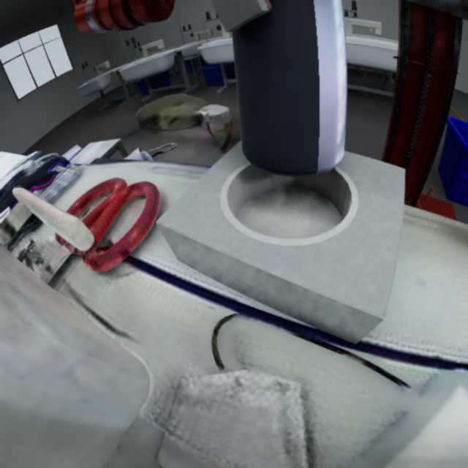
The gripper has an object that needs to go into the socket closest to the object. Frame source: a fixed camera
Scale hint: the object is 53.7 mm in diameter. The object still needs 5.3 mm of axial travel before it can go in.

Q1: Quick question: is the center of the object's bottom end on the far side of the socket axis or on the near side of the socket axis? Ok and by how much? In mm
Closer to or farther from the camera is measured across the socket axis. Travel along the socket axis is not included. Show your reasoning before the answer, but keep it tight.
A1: Lower end at (293, 152), socket at (289, 189)
Gap along the axis ≈ 5.3 mm
Pushed straight in, it lands at (293, 160)
Its miss has a component of 28.2 px to the far side
Scale that way ≈ 1.14 px/mm
Offset = 28.2 / 1.14 = 24.7 mm
Final answer: far side, 24.7 mm
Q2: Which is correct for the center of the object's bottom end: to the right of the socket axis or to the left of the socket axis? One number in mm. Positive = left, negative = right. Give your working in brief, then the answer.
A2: Lower end at (293, 152), socket at (289, 189)
Gap along the axis ≈ 5.3 mm
Pushed straight in, it lands at (293, 160)
Its miss has a component of 4.1 px right
Scale that way ≈ 1.96 px/mm
Offset = 4.1 / 1.96 = 2.1 mm
Final answer: -2.1
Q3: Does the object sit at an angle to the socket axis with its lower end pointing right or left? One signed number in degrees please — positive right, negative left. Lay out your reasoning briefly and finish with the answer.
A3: Lower end at (293, 152)
50 mm back along its center line: (290, 58)
If it were straight, that would be at (288, 59)
The difference has a component of 2.3 px right
At about 2.26 px/mm, that's 2.3 / 2.26 = 1.0 mm
Its top leans asin(1.0 / 50) = 1° that way, so its lower end points left
Final answer: -1
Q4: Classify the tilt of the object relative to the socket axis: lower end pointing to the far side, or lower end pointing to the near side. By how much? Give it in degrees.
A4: near side, 5°
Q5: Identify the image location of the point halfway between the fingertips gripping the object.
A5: (291, 19)
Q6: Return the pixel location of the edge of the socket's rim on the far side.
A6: (289, 155)
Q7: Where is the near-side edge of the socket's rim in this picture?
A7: (287, 239)
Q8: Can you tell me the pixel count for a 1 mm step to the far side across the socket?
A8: 1.4
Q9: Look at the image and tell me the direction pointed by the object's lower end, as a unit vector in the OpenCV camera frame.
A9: [0.13, 0.70, 0.70]
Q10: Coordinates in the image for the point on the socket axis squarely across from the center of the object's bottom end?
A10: (289, 180)
